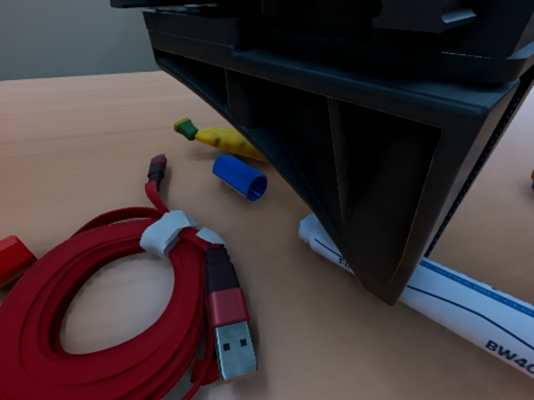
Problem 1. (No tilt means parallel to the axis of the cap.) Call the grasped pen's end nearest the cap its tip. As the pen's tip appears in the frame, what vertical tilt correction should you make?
Tip tilted up

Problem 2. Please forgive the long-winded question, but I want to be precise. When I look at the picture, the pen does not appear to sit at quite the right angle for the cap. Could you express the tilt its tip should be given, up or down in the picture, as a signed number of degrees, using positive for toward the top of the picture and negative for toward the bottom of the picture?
+5°

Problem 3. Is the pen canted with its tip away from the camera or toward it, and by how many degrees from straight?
Tip away from the camera, 9°

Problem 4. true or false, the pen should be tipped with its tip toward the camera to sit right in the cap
true

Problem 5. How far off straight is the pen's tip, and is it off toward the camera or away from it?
9°, away from the camera

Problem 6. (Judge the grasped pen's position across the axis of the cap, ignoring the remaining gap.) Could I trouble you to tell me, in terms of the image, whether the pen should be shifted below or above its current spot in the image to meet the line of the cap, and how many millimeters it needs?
Above, 2.9 mm

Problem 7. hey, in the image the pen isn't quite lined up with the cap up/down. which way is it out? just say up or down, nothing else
down
